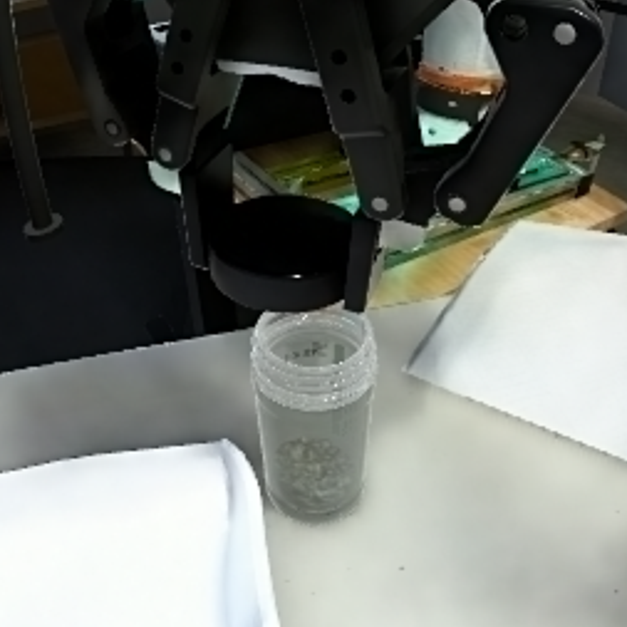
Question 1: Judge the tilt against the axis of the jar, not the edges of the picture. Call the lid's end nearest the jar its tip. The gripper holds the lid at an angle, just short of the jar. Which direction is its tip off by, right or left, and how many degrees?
Left, 2 degrees

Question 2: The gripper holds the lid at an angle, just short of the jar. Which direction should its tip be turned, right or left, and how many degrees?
Right, 2 degrees

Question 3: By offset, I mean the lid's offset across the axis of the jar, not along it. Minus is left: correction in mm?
8.9 mm
